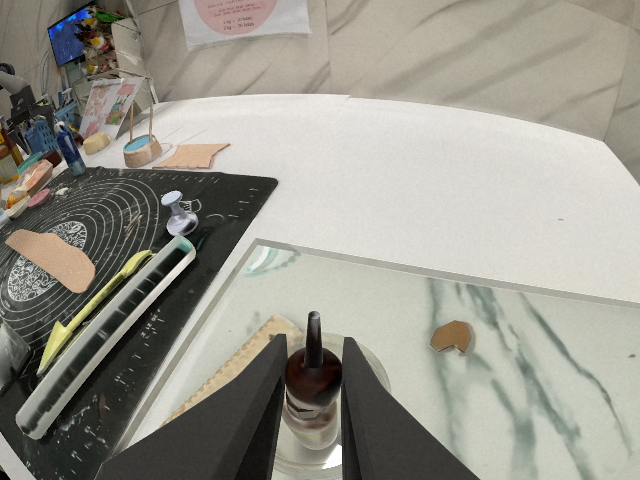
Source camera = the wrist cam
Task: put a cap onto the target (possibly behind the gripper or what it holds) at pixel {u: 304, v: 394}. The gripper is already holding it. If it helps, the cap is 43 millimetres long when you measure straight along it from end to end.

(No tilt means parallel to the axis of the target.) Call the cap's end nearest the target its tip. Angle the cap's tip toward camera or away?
away

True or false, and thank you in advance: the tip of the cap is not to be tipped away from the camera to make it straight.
False

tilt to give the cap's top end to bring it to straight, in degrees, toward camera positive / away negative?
+8°

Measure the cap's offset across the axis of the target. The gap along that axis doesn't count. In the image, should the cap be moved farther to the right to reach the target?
No

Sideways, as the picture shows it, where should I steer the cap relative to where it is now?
Further left

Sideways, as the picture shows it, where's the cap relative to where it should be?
Too far right

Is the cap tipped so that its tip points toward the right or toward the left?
Its tip points toward the left.
